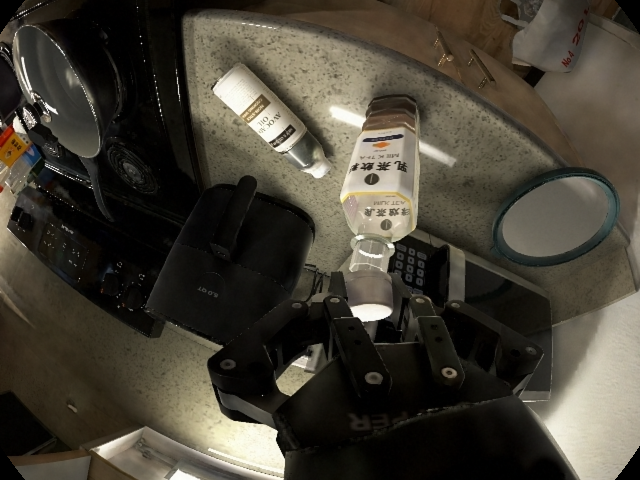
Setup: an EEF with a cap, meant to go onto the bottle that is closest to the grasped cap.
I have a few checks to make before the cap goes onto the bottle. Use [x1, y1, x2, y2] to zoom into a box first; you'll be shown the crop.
[310, 230, 410, 330]
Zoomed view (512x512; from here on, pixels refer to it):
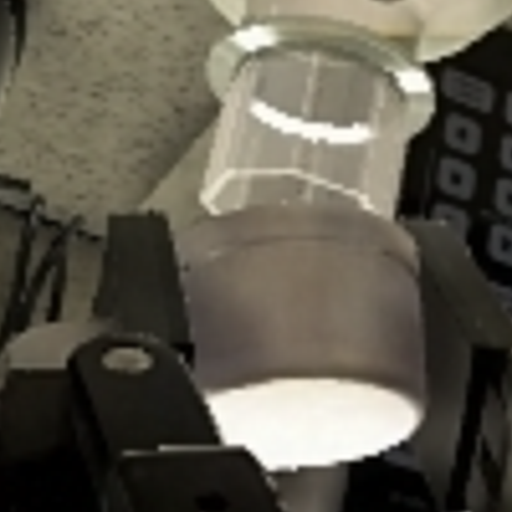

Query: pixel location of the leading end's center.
(289, 261)

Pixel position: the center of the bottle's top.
(293, 216)

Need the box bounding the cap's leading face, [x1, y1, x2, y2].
[160, 200, 416, 312]

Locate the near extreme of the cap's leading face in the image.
(301, 198)

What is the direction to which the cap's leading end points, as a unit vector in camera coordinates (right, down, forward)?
[0.04, -0.82, 0.57]

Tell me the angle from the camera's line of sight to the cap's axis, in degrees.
64°

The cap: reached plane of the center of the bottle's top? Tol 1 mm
No

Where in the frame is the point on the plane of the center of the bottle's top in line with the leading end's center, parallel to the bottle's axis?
(308, 172)

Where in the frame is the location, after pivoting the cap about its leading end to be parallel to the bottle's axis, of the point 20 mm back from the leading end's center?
(255, 412)

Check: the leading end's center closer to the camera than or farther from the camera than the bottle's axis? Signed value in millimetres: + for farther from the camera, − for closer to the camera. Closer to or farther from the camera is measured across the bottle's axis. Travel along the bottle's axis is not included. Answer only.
-13.2

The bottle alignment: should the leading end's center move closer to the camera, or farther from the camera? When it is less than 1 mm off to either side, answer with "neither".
Farther

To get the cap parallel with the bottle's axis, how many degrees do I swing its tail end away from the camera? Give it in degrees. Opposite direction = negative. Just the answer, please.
3

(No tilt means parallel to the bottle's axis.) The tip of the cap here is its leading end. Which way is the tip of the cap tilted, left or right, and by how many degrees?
Left, 14 degrees

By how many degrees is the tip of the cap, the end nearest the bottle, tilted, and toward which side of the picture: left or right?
14° to the left
